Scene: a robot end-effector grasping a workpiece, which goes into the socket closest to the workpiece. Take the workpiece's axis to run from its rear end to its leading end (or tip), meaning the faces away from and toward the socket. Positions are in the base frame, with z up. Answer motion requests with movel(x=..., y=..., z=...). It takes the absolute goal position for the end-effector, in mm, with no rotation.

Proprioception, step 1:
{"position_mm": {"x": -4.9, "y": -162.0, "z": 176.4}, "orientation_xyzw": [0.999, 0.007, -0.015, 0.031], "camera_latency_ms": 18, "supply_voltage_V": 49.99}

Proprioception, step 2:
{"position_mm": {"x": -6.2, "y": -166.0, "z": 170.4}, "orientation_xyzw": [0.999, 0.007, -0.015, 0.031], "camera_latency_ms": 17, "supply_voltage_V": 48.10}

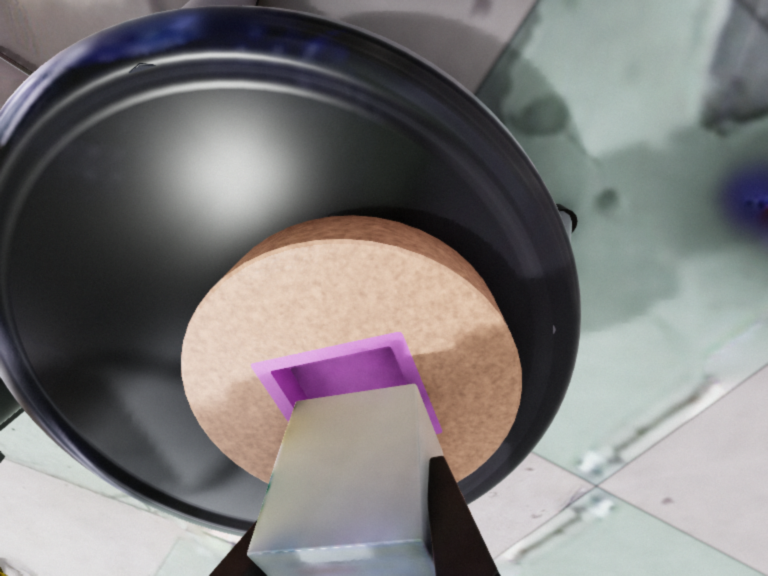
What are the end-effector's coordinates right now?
{"x": -6.2, "y": -166.0, "z": 170.4}
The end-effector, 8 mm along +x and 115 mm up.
movel(x=1.8, y=-166.0, z=285.4)
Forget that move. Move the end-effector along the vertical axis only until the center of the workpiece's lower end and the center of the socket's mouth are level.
movel(x=-6.2, y=-166.0, z=158.8)
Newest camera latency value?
17 ms
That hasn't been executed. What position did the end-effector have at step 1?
{"x": -4.9, "y": -162.0, "z": 176.4}
